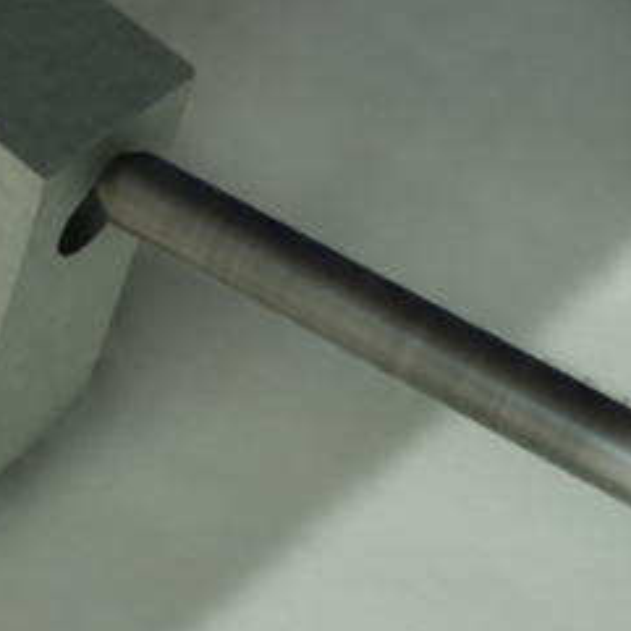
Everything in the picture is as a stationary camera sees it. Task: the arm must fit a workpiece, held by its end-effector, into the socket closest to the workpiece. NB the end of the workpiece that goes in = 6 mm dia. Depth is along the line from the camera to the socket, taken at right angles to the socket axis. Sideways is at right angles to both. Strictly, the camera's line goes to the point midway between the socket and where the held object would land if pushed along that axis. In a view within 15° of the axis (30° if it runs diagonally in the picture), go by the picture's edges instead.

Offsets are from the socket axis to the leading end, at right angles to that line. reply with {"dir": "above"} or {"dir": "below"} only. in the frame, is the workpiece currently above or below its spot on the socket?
{"dir": "above"}

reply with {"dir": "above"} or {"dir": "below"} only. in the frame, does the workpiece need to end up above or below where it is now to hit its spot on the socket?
{"dir": "below"}

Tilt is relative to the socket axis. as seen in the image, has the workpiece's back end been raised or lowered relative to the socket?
it's been raised.

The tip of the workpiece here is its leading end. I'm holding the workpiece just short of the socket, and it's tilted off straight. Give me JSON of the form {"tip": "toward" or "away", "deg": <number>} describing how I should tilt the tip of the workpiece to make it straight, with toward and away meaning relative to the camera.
{"tip": "away", "deg": 5}

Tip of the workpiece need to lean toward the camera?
No

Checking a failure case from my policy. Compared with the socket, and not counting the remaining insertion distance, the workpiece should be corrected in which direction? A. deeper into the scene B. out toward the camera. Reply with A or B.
A
